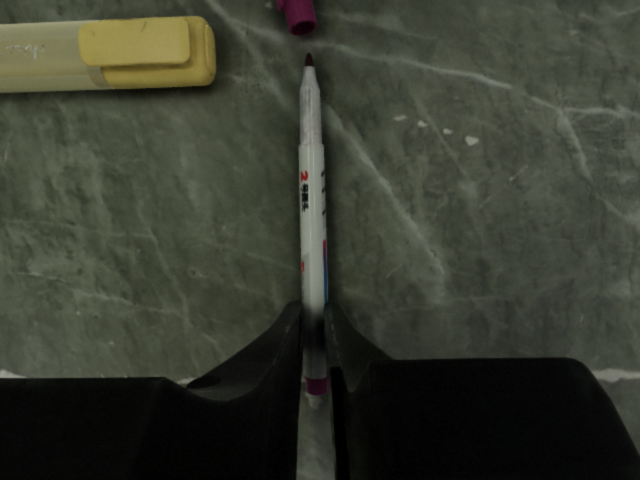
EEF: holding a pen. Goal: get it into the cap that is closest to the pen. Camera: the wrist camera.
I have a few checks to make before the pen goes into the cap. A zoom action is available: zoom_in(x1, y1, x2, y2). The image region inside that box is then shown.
zoom_in(230, 0, 370, 140)
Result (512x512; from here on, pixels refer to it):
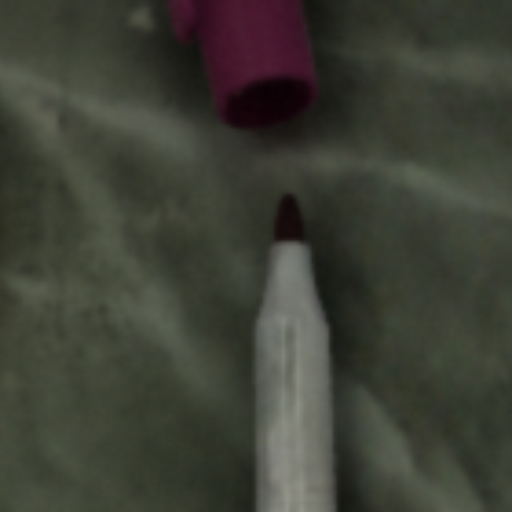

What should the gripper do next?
Swing the pen's rear end 11° right and 3° away from the camera, pivoting on its leading end. Move the pen 2 mm toward the camera. Then push it straight in.

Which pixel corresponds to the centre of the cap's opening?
[268, 103]

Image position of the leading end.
[288, 194]

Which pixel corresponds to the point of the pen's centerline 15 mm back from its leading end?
[292, 340]

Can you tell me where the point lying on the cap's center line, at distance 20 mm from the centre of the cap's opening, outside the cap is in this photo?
[312, 300]

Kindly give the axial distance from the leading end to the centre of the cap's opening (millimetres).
8 mm

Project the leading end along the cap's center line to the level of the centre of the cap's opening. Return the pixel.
[269, 111]

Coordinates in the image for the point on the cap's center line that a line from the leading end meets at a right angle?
[286, 187]
